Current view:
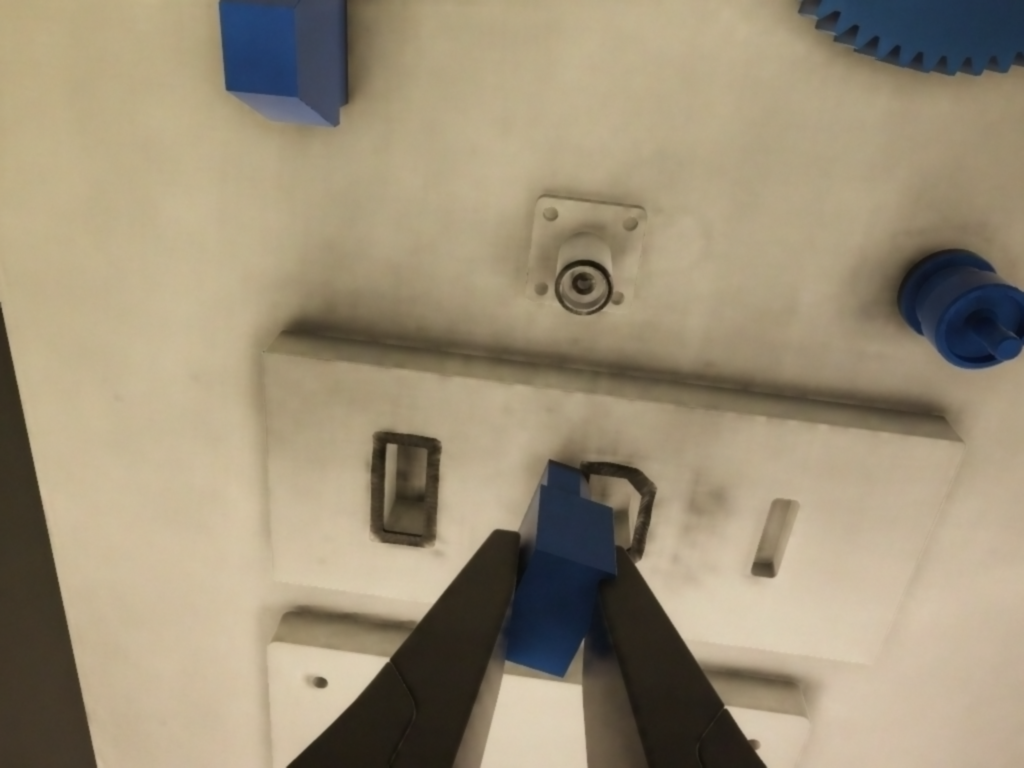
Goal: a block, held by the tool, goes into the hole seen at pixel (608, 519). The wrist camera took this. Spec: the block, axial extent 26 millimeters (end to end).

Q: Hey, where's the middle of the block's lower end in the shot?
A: (555, 507)

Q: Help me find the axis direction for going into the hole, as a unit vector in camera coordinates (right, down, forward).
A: [0.09, -0.45, 0.89]

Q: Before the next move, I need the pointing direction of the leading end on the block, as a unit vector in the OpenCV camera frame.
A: [0.08, -0.45, 0.89]

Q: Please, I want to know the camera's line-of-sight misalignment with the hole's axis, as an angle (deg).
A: 36°

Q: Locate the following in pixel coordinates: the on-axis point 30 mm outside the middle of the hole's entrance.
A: (612, 645)

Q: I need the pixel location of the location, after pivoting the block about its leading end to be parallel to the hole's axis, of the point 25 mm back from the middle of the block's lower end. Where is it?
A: (548, 609)

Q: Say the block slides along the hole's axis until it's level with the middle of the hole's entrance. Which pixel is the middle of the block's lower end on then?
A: (556, 495)

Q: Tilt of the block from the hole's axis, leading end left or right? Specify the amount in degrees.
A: Left, 1°

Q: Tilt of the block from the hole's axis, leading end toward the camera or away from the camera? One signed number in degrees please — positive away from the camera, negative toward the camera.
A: 0

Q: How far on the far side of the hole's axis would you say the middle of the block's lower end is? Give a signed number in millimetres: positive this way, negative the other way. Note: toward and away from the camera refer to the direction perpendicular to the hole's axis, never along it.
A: -5

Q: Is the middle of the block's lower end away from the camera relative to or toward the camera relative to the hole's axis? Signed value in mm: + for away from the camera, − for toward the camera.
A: -5

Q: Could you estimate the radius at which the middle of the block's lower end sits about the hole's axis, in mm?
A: 10 mm

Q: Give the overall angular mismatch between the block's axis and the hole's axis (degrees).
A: 1°
